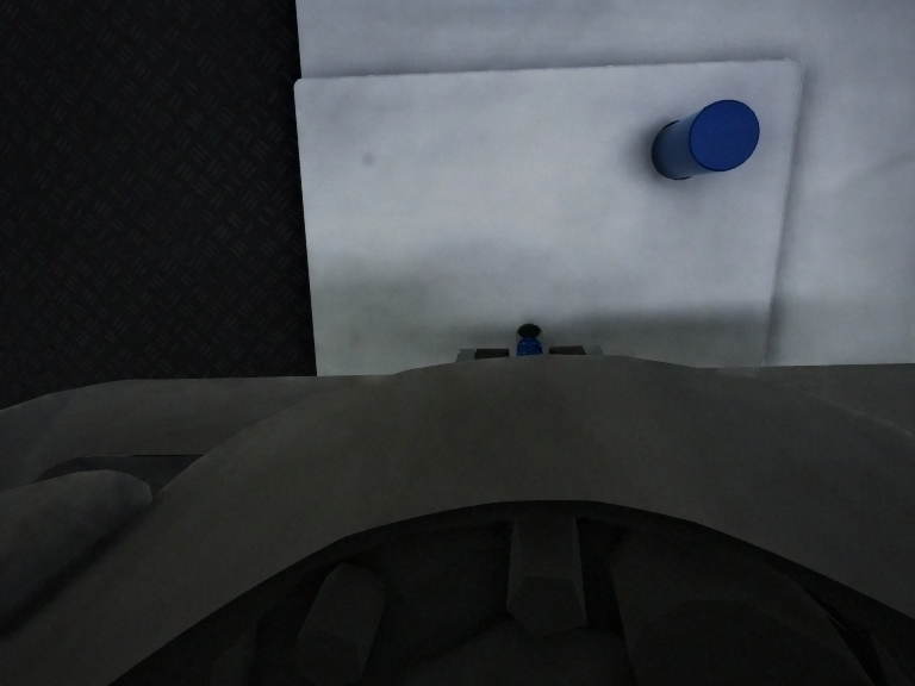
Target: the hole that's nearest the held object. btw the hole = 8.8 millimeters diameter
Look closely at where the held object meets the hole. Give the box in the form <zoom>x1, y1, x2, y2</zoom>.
<zoom>480, 270, 600, 390</zoom>
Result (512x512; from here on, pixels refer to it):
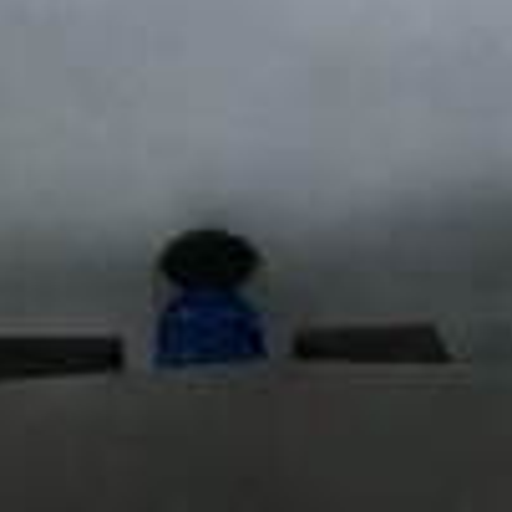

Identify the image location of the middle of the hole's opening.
[209, 285]

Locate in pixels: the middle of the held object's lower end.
[209, 334]

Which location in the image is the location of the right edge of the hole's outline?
[266, 286]

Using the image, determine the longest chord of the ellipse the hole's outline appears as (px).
113

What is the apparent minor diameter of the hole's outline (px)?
109

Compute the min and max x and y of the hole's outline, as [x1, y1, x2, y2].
[153, 230, 265, 339]

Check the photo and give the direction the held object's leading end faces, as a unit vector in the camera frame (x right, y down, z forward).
[0.11, -0.43, 0.90]

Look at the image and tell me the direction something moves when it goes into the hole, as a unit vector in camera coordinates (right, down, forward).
[0.12, -0.25, 0.96]

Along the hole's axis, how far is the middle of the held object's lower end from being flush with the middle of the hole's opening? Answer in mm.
Hard to tell from nearly end-on: probably 3 to 23 mm. A look from the side would help.

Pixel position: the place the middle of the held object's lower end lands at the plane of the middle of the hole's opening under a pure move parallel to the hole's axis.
[208, 308]

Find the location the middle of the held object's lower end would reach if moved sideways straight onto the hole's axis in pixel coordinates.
[210, 310]

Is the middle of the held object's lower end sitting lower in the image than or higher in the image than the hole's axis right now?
Lower
